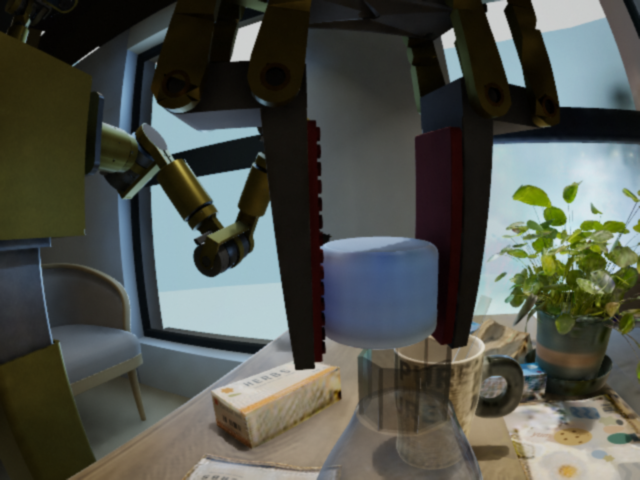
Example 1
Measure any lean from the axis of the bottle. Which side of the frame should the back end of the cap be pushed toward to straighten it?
Left
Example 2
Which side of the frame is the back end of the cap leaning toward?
Right
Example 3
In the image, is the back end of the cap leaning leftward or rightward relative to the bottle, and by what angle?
Rightward, 2°
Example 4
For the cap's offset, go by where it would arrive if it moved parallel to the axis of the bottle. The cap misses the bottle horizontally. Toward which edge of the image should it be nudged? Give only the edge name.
right
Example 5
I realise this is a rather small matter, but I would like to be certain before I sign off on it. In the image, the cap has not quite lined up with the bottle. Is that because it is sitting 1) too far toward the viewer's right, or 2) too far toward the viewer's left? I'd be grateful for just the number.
2
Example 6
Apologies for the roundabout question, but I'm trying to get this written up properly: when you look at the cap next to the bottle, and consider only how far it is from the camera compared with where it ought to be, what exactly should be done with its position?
Move it closer to the camera
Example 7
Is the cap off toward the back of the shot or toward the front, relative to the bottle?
Toward the back
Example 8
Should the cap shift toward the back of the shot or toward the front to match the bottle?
Toward the front
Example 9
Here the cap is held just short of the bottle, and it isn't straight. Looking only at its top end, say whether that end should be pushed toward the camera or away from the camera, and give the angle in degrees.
Away from the camera, 5°
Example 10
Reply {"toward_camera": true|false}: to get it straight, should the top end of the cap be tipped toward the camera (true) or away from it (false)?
{"toward_camera": false}
